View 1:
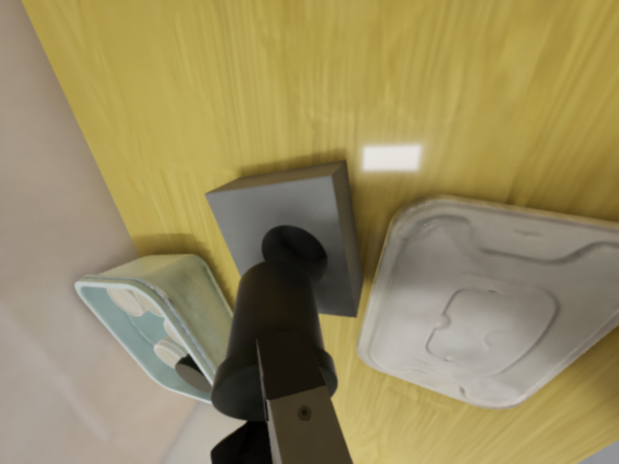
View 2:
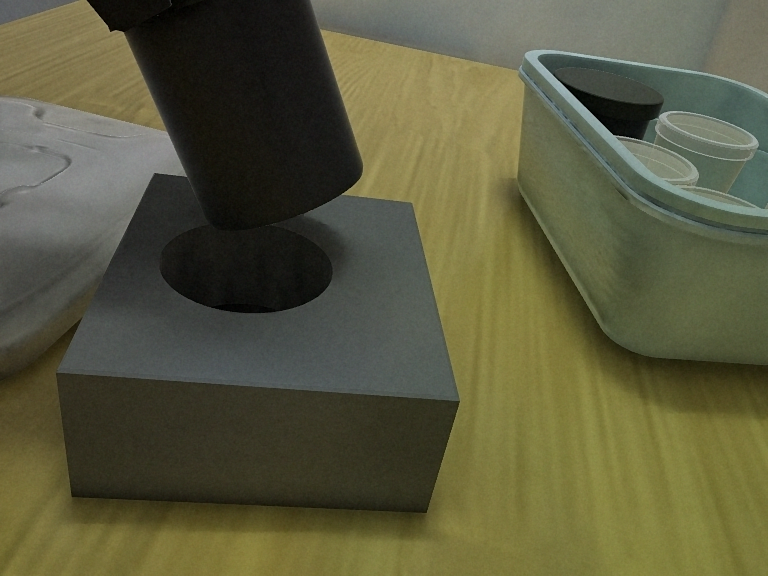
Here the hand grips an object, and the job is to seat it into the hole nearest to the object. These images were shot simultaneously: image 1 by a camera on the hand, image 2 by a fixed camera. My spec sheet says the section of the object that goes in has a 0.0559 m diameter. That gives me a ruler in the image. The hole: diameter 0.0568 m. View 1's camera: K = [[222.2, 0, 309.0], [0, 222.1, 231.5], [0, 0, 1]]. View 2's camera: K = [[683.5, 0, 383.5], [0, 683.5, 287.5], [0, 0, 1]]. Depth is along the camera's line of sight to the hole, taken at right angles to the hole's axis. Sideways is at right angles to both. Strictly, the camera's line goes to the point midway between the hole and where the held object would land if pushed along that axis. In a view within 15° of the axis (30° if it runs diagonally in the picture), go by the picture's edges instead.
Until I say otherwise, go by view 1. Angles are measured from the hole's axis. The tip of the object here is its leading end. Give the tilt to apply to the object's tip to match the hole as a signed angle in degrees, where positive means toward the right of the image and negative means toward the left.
+24°
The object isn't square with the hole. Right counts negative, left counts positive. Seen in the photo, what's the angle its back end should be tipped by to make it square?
24°
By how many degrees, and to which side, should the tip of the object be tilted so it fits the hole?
24° to the right
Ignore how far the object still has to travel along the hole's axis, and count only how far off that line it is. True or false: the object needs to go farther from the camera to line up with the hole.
False
